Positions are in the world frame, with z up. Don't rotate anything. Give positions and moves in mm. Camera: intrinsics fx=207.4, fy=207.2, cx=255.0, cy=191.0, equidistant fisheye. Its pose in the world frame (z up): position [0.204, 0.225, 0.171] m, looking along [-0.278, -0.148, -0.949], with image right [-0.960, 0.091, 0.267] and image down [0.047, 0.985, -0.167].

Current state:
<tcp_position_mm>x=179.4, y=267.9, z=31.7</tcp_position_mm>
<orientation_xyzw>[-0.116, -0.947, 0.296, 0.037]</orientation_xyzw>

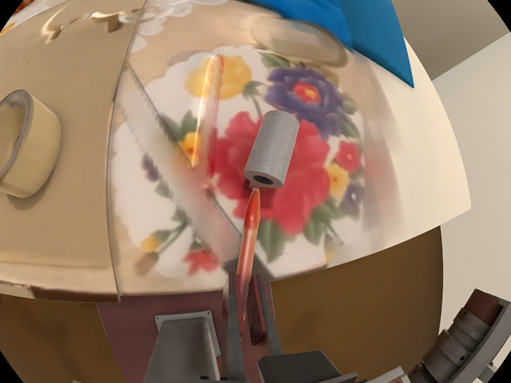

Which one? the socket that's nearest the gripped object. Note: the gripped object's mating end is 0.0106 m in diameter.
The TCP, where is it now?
x=179.4, y=267.9, z=31.7
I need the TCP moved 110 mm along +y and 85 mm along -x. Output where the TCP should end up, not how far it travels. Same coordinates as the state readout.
x=94.4, y=377.9, z=31.7
